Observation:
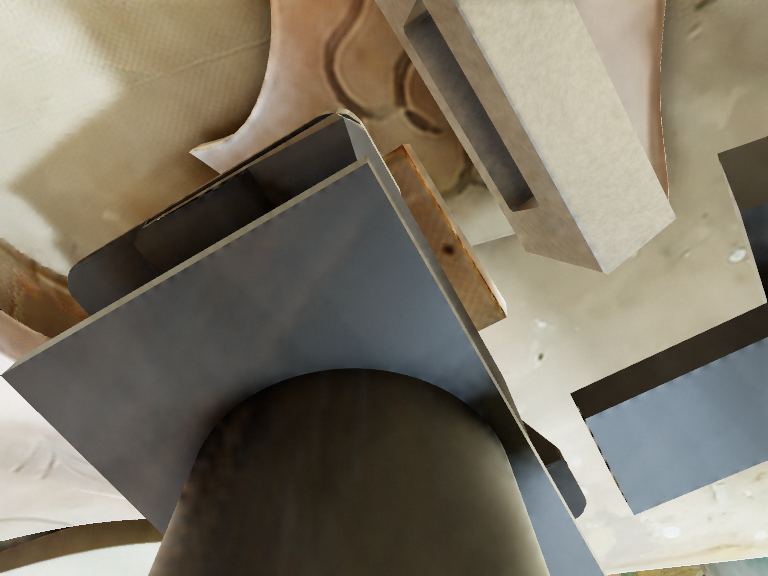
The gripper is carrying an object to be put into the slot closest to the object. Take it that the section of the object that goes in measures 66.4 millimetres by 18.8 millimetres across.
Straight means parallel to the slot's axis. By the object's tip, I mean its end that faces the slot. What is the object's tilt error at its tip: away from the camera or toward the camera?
The tip is off by 23° toward the camera.
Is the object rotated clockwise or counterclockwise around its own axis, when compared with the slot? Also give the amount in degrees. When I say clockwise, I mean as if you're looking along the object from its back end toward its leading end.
1 degree counterclockwise
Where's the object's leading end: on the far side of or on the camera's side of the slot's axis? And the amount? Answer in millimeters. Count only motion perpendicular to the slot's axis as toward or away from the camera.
14.8 mm to the far side
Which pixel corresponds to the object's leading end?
[460, 231]
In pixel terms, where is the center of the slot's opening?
[471, 118]
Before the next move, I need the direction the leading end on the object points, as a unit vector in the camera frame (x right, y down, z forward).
[0.84, -0.46, -0.29]
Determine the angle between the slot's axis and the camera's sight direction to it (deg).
67
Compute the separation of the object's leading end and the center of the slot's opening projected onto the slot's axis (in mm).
18.5
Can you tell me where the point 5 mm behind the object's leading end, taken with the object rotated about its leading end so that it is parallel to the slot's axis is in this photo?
[447, 240]
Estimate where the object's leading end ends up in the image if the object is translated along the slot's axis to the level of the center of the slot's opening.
[505, 195]
